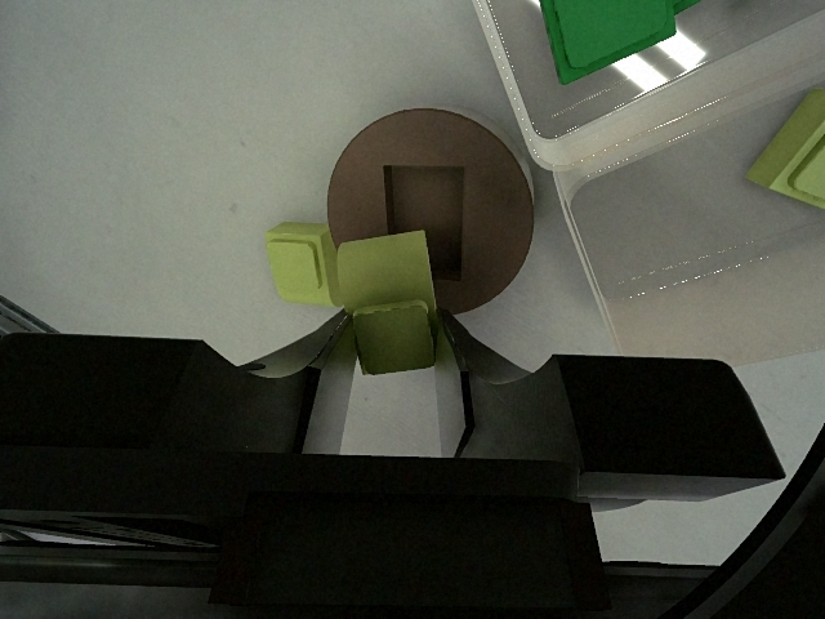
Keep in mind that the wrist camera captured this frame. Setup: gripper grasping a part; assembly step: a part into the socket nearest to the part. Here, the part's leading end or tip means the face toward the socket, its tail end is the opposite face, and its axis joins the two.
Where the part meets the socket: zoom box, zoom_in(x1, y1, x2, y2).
zoom_in(280, 100, 590, 410)
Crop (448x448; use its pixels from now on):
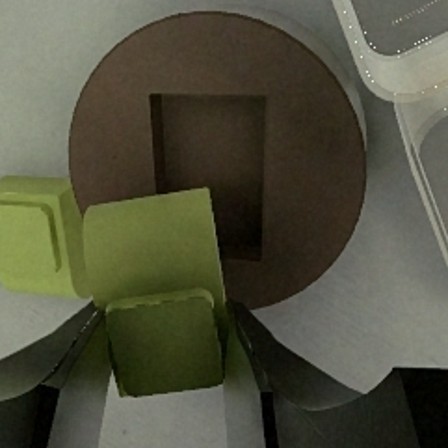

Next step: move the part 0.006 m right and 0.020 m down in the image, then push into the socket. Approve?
No. That move goes the wrong way. Swing the part's tail end 14° left and 3° down in the image, pivoting on its leading end. Roll it 8° clockwise, as seen from its tail end. Shift the part 0.006 m right and 0.020 m up in the image. Then push it straight in.

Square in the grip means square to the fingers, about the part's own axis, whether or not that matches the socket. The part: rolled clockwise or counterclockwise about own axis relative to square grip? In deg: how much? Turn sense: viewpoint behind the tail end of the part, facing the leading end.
Counterclockwise, 12°
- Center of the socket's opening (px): (207, 181)
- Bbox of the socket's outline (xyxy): [149, 93, 266, 261]
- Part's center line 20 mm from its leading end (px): (160, 314)
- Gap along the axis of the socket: 0.025 m
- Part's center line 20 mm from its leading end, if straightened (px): (141, 316)
